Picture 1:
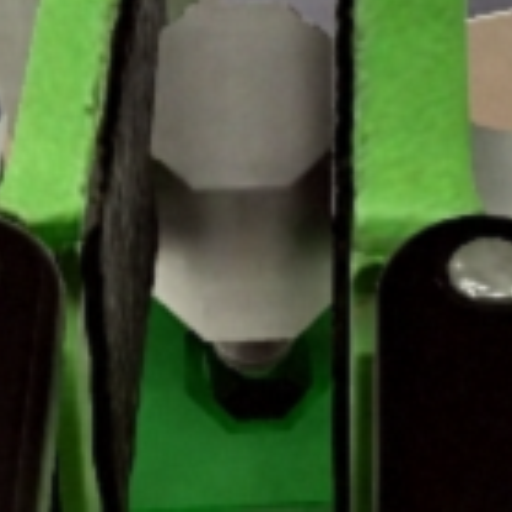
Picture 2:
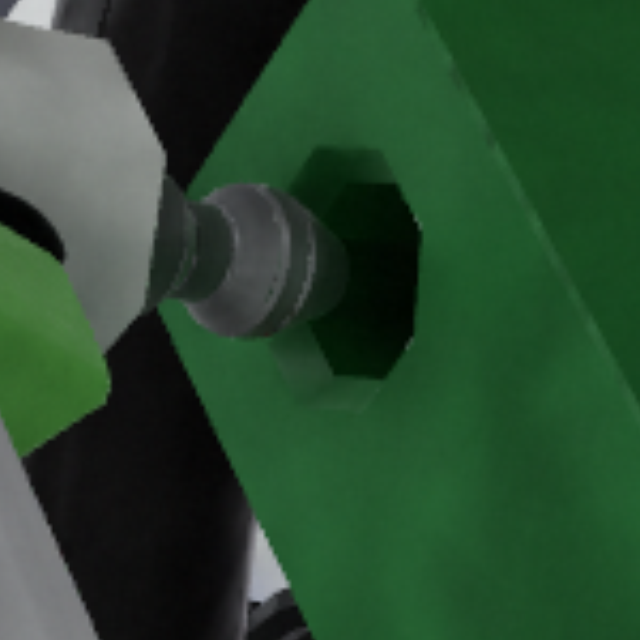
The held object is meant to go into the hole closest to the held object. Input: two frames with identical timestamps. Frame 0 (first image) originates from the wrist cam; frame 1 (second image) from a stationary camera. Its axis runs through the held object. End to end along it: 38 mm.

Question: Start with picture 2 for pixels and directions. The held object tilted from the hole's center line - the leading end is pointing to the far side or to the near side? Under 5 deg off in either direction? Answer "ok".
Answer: far side

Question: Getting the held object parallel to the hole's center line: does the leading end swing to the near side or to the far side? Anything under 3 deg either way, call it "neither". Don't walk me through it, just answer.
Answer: near side

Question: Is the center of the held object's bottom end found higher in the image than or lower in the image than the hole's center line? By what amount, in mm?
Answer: higher, 0.1 mm

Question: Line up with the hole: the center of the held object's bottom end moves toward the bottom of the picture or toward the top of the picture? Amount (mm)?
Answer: down, 0.1 mm

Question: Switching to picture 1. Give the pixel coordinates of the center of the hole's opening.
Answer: [256, 360]

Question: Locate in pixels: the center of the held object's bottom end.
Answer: [254, 357]

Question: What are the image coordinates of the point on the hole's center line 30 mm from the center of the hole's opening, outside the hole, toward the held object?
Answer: [234, 218]

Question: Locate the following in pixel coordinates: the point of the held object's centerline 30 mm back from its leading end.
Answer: [243, 154]

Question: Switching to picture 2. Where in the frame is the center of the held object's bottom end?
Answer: [323, 275]

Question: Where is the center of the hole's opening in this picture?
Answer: [338, 278]

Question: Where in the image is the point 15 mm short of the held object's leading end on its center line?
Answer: [77, 230]

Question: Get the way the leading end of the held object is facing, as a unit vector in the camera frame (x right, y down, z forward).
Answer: [0.80, 0.08, 0.59]

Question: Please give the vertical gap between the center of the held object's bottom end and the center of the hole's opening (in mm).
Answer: 0.8 mm

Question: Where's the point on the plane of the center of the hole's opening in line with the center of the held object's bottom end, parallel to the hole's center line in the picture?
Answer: [338, 276]

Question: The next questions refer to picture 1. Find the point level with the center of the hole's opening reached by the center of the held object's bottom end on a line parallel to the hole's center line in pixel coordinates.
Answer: [255, 360]
